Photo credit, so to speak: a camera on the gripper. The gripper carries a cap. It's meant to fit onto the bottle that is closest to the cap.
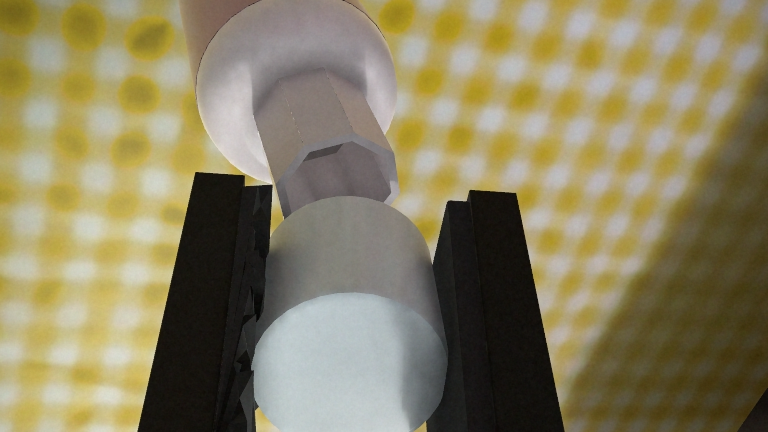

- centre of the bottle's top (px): (338, 190)
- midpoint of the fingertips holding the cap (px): (349, 256)
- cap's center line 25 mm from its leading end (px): (349, 373)
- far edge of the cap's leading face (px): (371, 337)
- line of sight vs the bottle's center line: 37 degrees
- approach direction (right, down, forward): [-0.27, -0.57, 0.77]
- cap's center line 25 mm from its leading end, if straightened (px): (393, 389)
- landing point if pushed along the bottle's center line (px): (328, 223)
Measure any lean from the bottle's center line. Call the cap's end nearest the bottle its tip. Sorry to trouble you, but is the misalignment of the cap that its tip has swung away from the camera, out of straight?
Yes
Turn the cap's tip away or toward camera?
toward
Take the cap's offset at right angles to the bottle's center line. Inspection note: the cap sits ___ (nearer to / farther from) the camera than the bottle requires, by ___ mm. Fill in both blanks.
Farther from, 5.5 mm
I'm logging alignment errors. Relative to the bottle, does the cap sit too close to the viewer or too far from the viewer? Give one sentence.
It sits too far from the viewer.
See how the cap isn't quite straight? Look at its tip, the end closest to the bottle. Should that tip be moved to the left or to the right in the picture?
Left
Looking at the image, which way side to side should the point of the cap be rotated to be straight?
Left
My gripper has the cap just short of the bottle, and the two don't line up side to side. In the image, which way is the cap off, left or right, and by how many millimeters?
Left, 3.6 mm
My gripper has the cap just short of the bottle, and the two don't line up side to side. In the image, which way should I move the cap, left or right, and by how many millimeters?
Right, 3.6 mm
